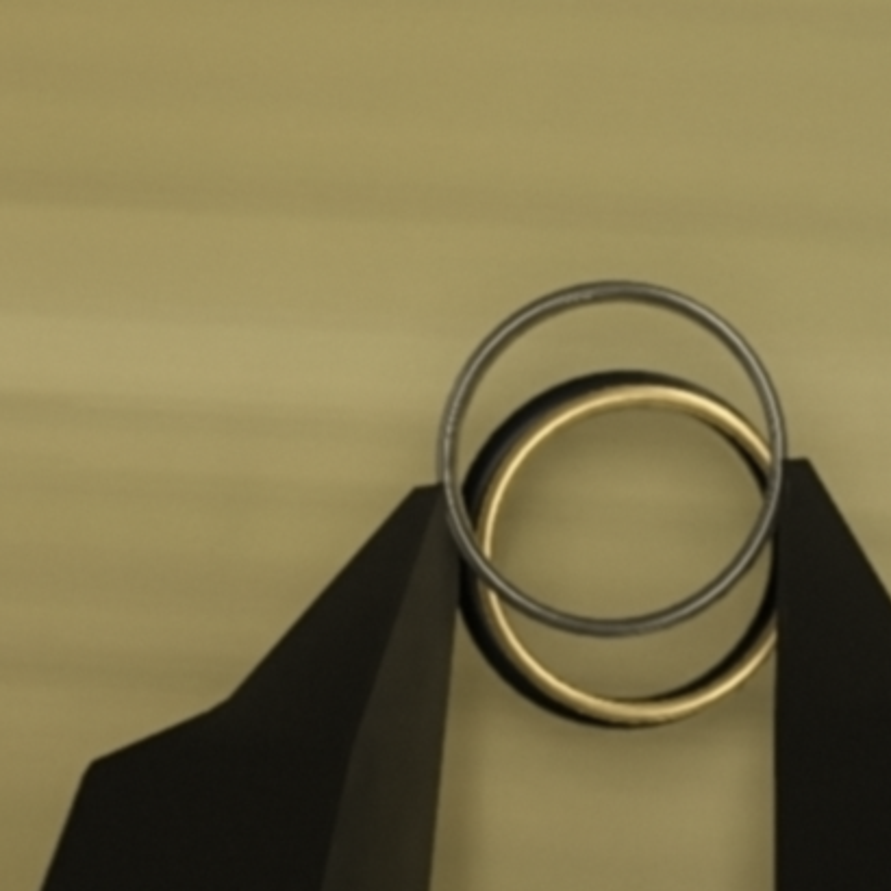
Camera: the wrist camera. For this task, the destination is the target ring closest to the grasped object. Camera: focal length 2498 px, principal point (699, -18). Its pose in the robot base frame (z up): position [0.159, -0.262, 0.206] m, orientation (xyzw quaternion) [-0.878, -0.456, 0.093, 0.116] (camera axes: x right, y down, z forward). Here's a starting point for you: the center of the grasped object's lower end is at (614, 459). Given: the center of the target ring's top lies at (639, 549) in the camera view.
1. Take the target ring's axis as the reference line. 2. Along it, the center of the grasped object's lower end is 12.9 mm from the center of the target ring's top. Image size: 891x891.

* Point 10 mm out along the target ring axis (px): (625, 537)
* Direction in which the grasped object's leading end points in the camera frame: [0.07, 0.31, 0.95]
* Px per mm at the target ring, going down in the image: 15.9
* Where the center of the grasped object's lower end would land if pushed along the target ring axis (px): (632, 480)
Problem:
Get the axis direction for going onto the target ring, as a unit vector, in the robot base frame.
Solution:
[0.00, 0.00, -1.00]
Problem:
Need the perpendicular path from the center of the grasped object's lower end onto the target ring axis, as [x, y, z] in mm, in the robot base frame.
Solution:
[3.9, -2.1, 0.0]
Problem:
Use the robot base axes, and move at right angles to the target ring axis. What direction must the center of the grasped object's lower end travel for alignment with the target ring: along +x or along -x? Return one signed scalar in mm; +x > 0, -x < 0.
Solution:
3.9
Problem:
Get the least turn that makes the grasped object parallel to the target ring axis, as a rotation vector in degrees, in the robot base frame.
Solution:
[0, 1, 0]
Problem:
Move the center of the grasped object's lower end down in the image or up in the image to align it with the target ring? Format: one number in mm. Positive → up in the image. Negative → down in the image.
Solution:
-4.4
